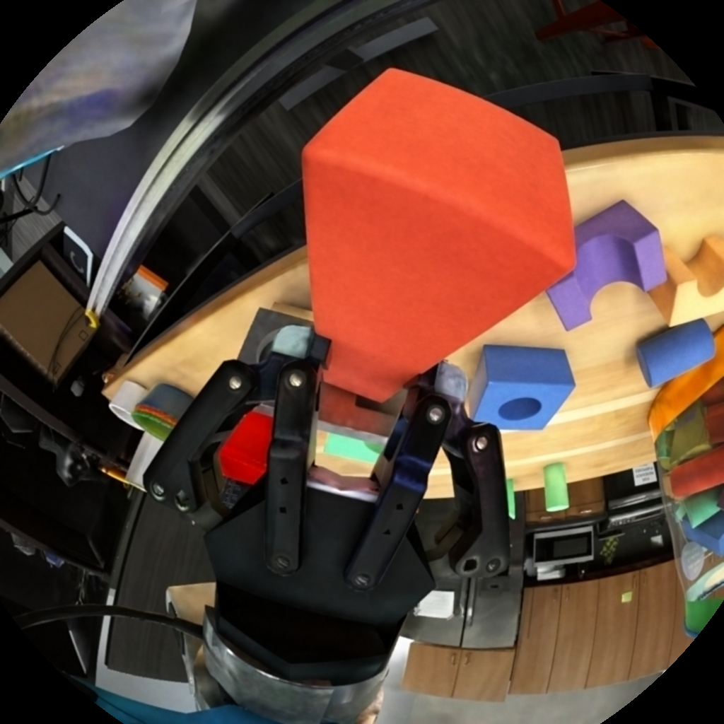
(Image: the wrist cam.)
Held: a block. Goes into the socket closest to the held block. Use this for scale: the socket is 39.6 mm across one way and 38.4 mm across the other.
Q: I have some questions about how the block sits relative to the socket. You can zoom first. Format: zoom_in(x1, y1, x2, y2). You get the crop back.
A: zoom_in(180, 80, 590, 490)
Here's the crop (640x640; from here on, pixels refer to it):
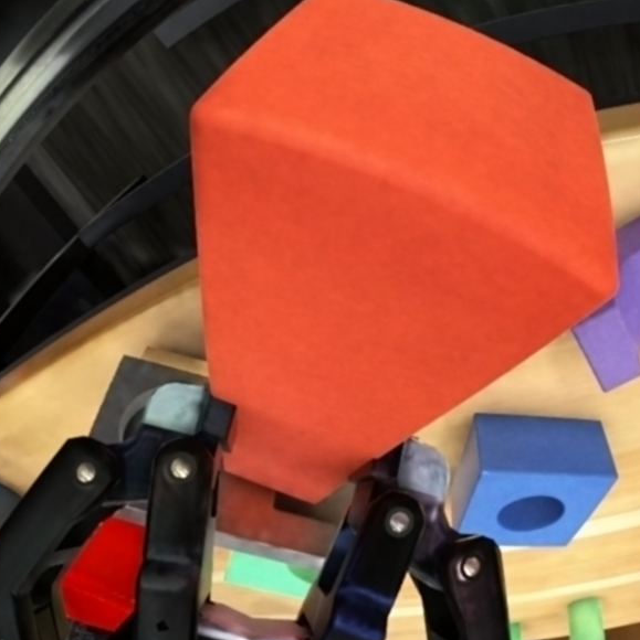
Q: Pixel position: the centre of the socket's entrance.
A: (329, 473)
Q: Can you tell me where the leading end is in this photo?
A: (286, 441)
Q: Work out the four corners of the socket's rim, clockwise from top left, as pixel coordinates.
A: (292, 417), (380, 442), (368, 532), (271, 508)
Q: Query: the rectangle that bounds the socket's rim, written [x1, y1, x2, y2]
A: [271, 417, 380, 532]
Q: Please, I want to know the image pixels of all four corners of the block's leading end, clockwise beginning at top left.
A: (258, 381), (346, 414), (315, 505), (223, 470)
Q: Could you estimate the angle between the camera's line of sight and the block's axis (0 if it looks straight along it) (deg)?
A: 15.0°
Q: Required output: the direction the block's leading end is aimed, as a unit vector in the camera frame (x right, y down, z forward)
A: [-0.11, 0.24, 0.97]
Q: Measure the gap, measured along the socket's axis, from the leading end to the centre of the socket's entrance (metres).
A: 0.0052 m
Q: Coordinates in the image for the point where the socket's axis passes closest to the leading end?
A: (333, 469)
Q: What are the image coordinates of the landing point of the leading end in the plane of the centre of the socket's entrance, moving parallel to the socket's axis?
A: (284, 447)
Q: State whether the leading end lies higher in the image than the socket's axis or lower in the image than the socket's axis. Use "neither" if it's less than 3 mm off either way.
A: Higher
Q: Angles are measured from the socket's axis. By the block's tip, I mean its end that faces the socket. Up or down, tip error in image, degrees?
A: Up 10.4°
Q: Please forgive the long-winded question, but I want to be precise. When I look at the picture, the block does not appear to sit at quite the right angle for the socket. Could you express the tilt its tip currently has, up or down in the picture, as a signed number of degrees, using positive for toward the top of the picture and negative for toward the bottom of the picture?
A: +10.4°
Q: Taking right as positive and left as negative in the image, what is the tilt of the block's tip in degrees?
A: 5.3°
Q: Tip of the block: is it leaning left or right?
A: Right.
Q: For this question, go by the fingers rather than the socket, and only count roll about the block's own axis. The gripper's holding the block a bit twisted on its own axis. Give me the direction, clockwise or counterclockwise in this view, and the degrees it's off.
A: Clockwise, 6.2°
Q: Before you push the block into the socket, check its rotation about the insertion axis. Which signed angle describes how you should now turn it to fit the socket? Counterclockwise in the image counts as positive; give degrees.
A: +6.4°
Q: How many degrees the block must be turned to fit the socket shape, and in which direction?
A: 6.4° counterclockwise
